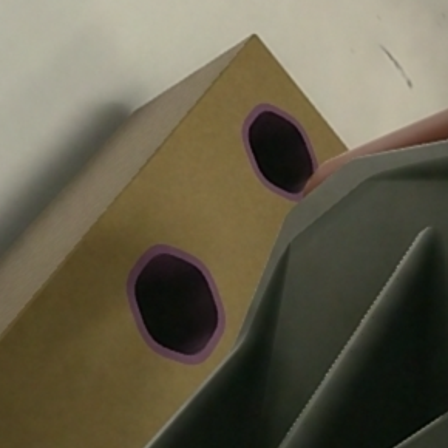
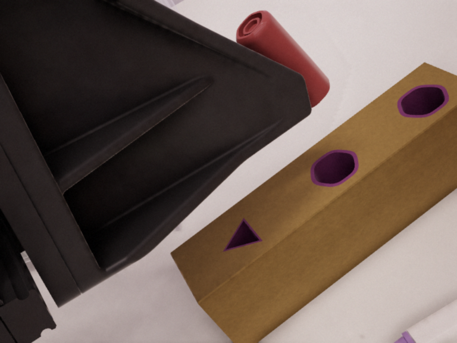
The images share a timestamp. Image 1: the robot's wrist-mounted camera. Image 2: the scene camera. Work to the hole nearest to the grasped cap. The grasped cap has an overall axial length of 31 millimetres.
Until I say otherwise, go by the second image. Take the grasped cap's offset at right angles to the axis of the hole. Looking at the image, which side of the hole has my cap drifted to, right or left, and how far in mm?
Right, 4.0 mm
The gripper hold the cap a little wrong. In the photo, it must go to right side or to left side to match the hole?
Left side
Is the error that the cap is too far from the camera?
Yes
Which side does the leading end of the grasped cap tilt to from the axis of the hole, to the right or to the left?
Right
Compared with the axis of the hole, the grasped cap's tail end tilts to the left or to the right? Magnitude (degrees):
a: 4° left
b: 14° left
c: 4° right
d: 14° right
b
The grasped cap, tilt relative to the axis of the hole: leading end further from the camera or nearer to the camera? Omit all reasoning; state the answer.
Further
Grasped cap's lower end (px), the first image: [343, 210]
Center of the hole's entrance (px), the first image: [177, 303]
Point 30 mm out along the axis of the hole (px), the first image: [337, 229]
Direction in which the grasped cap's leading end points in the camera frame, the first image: [-0.58, 0.25, 0.77]
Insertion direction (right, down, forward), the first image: [-0.72, 0.36, 0.60]
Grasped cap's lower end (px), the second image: [312, 93]
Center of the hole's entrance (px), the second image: [333, 167]
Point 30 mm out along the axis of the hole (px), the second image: [301, 100]
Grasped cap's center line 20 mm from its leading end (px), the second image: [273, 50]
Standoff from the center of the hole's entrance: 29.2 mm
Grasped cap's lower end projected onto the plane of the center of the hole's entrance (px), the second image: [343, 159]
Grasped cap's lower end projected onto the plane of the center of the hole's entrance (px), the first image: [190, 282]
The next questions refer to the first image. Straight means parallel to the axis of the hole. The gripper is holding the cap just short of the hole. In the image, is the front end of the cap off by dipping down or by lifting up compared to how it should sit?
up
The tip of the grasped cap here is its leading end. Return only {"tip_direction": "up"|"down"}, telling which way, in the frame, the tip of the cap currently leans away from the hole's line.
{"tip_direction": "up"}
